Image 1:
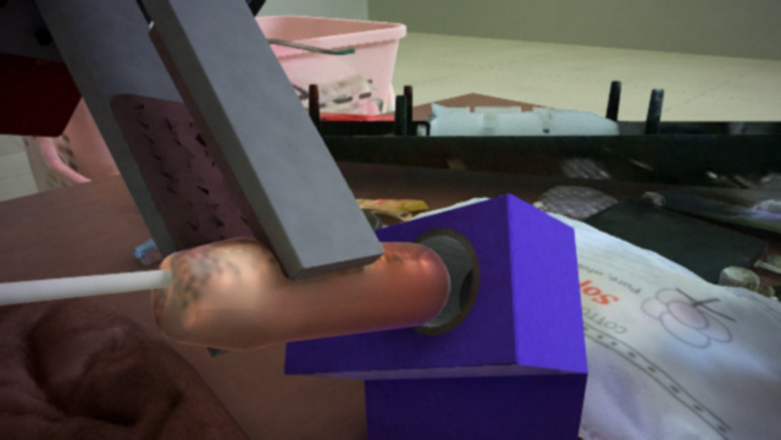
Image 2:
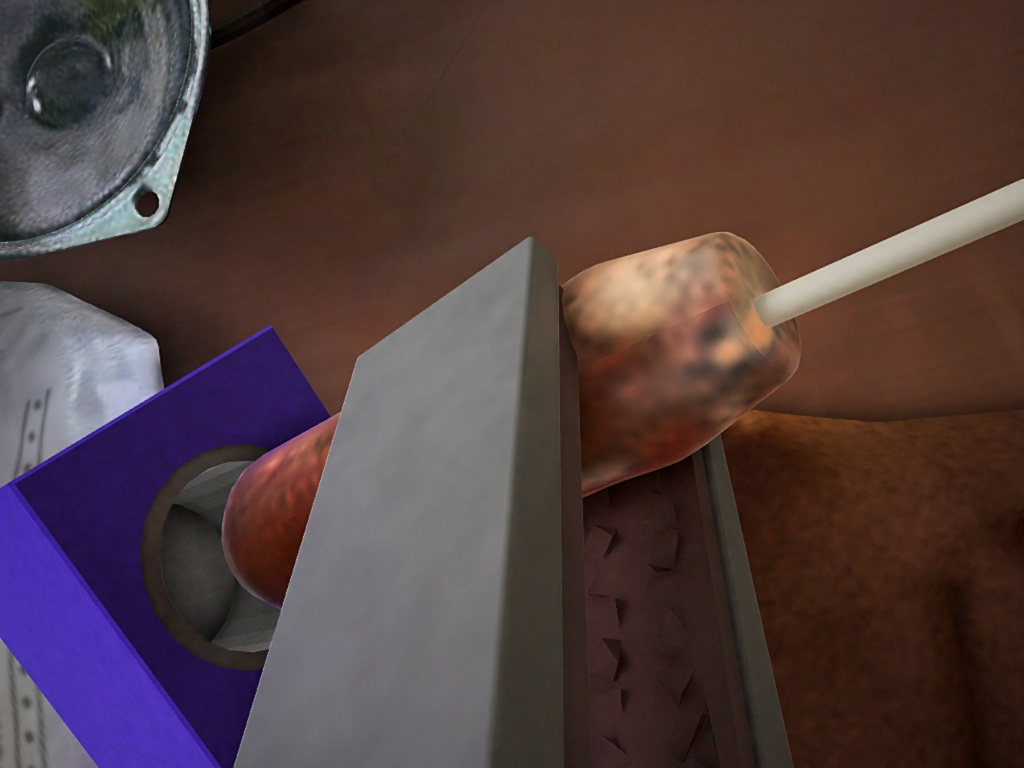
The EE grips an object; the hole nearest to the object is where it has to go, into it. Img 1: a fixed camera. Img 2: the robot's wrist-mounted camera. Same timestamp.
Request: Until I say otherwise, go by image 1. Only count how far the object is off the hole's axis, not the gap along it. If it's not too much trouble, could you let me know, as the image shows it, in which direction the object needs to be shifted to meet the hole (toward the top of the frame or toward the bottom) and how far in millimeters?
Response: Toward the top of the frame, 0.9 mm

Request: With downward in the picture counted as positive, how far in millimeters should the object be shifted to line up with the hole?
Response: -0.9 mm

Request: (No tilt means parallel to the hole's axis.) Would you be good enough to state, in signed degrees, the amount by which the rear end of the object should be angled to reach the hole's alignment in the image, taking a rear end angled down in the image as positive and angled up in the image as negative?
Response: -11.2°

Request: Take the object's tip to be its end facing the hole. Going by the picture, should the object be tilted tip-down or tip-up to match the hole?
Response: tip-down

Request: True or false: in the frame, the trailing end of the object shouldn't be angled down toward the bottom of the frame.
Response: True

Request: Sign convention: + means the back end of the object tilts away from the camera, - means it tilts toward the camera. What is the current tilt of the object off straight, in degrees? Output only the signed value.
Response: -5.9

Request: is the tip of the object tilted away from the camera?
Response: yes

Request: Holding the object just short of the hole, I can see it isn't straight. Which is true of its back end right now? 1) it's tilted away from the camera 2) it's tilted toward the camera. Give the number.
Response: 2
